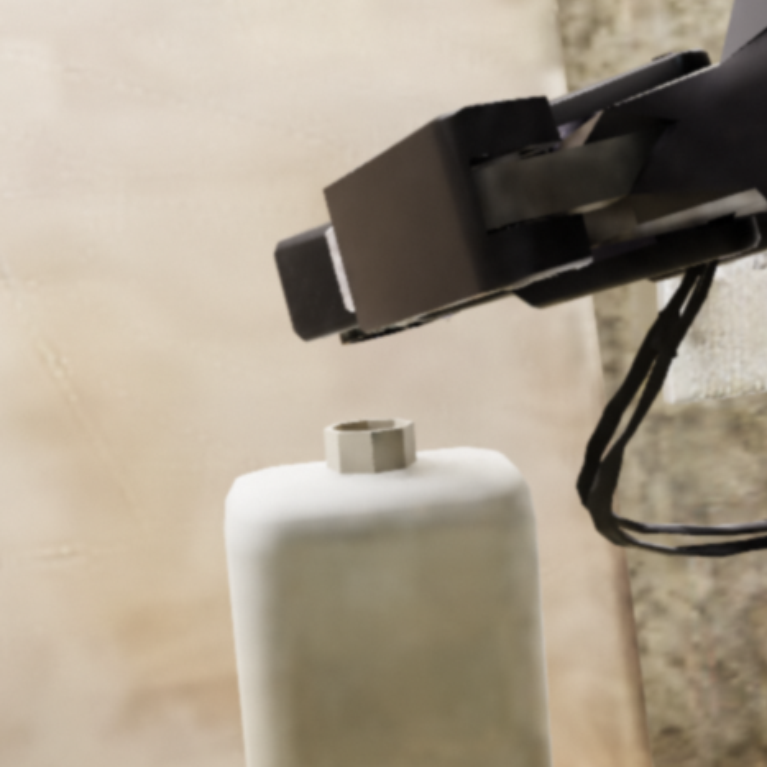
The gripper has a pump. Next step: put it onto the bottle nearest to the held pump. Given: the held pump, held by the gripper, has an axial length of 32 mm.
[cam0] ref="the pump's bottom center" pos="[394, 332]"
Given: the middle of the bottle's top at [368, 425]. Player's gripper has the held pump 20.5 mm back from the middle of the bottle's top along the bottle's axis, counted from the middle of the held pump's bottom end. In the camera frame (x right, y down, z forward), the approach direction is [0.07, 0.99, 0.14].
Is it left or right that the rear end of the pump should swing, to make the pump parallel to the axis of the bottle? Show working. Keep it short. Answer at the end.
Bottom at [394, 332]
10 mm back along its center line: [381, 288]
If it were straight, that would be at [391, 286]
The difference has a component of 9.3 px left
At about 4.66 px/mm, that's 9.3 / 4.66 = 2.0 mm
Its rear end leans asin(2.0 / 10) = 12° that way, so its bottom points right
Answer: Right

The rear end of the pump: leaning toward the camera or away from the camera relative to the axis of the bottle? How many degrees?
Away, 11°

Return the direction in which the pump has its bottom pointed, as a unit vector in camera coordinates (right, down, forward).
[0.27, 0.96, -0.05]

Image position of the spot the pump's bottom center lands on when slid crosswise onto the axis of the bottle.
[361, 333]

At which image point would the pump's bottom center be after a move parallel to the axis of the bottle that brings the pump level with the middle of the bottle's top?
[401, 426]

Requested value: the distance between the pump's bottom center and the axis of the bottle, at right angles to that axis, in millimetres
8.9 mm
